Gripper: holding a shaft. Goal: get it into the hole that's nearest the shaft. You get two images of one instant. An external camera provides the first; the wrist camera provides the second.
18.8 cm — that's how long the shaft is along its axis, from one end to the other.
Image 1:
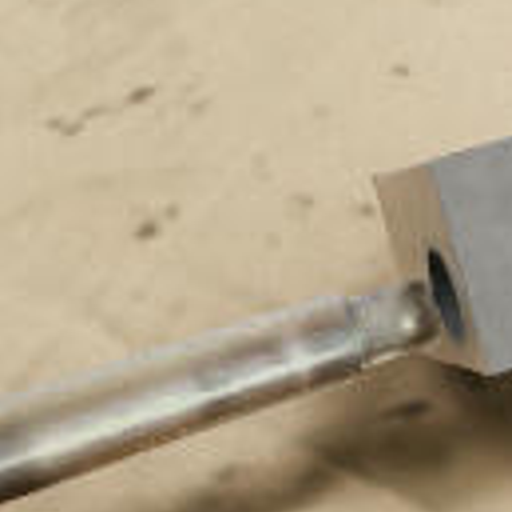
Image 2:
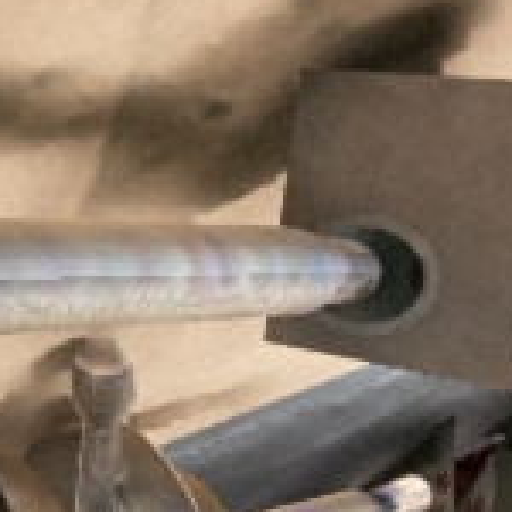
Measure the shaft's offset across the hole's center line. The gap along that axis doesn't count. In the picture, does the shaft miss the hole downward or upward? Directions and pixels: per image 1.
It misses downward in the picture.

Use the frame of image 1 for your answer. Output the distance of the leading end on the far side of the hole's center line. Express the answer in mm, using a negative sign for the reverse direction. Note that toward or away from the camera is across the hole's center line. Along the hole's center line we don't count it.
0.7

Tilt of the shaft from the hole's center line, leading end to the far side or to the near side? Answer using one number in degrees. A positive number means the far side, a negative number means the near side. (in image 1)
1

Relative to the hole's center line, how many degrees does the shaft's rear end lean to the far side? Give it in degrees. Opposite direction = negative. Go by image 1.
-1

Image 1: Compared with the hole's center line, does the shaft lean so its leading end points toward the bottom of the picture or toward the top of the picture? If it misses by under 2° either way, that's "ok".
ok

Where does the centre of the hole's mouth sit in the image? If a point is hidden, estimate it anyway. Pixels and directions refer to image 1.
(445, 295)

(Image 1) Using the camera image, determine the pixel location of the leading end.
(429, 310)

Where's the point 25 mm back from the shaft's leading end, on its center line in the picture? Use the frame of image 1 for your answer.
(304, 350)

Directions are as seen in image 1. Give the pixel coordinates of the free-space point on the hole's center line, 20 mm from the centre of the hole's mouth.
(346, 328)

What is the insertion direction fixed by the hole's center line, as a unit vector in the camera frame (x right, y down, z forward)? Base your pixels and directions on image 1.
[0.89, -0.31, 0.33]

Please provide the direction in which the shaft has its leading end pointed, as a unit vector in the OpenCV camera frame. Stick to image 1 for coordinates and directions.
[0.89, -0.29, 0.35]

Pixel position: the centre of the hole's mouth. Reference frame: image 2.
(362, 275)

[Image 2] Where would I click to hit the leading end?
(339, 269)

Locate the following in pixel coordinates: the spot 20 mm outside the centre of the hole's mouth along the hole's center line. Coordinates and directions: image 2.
(293, 274)

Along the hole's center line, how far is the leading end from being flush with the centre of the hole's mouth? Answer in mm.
3.6 mm

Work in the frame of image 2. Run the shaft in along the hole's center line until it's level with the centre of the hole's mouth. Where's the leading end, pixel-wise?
(351, 270)

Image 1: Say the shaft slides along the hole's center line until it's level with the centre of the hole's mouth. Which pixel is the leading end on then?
(447, 304)

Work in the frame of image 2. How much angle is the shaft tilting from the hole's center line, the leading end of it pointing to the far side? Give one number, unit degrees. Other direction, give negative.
1
